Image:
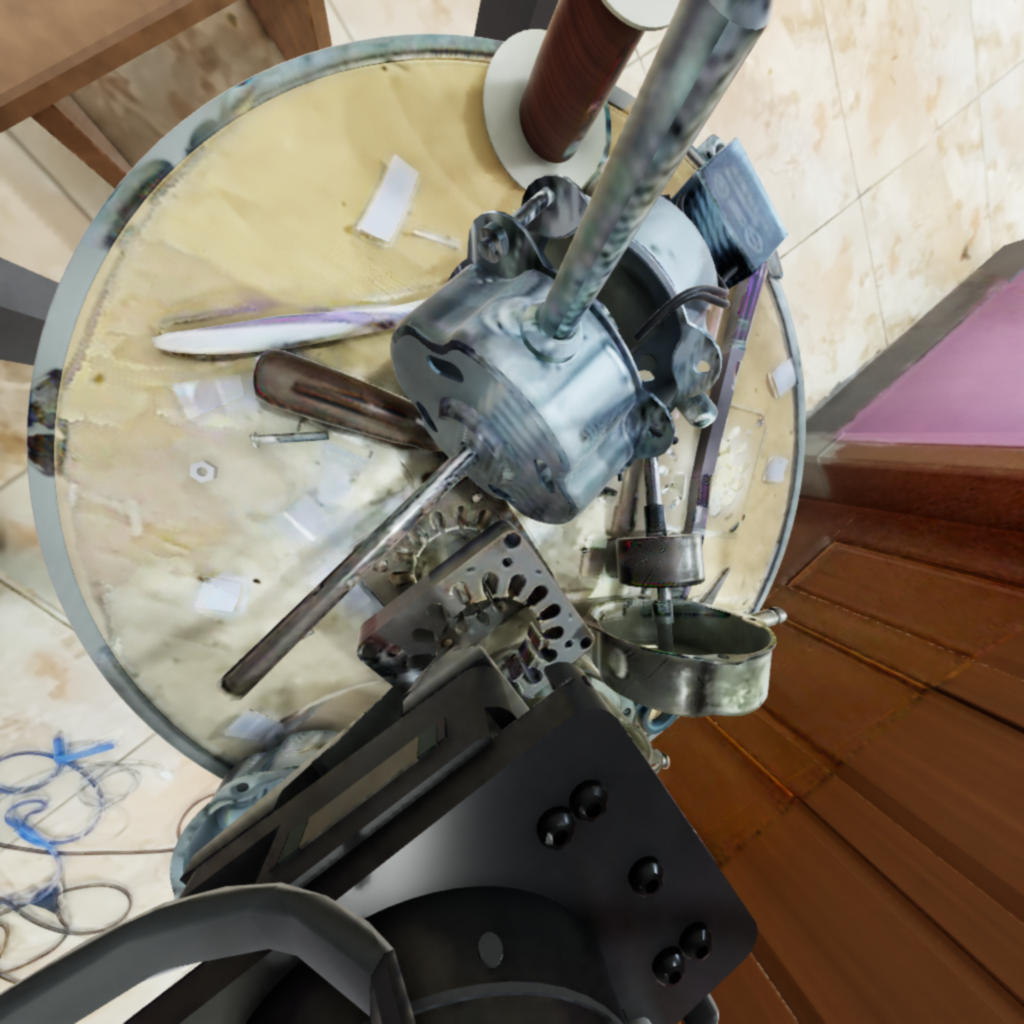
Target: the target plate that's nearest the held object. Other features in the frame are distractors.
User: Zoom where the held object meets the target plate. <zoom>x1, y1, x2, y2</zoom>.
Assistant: <zoom>290, 390, 730, 830</zoom>
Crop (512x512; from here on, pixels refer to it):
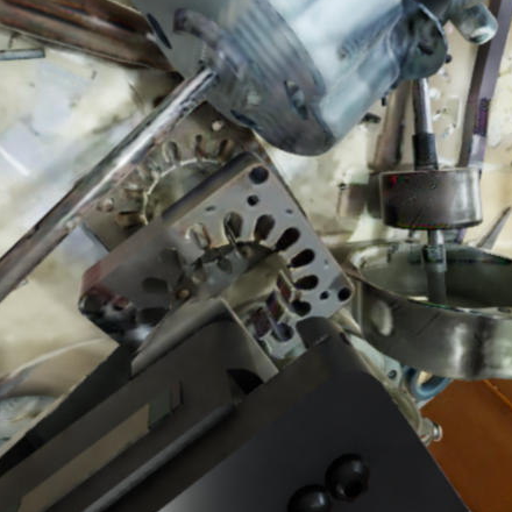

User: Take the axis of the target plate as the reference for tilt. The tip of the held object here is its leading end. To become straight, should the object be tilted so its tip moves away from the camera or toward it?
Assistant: It should be tilted so its tip moves away from the camera.

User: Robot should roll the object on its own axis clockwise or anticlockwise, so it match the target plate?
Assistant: clockwise

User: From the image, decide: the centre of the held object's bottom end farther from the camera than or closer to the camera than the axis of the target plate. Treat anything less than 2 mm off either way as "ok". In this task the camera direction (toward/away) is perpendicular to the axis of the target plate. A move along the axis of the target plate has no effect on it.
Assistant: farther

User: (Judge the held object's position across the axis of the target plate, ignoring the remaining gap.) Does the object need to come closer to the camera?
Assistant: Yes.

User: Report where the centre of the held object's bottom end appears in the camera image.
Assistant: [224, 277]

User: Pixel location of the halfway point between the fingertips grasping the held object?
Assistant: [168, 331]

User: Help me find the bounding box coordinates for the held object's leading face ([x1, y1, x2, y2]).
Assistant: [72, 144, 343, 390]

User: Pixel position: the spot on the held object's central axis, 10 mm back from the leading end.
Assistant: [231, 294]

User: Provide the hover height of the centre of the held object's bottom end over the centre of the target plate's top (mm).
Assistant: 21.2

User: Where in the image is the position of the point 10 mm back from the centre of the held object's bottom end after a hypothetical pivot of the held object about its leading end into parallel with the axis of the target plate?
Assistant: [230, 292]

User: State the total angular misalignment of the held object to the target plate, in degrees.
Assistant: 5
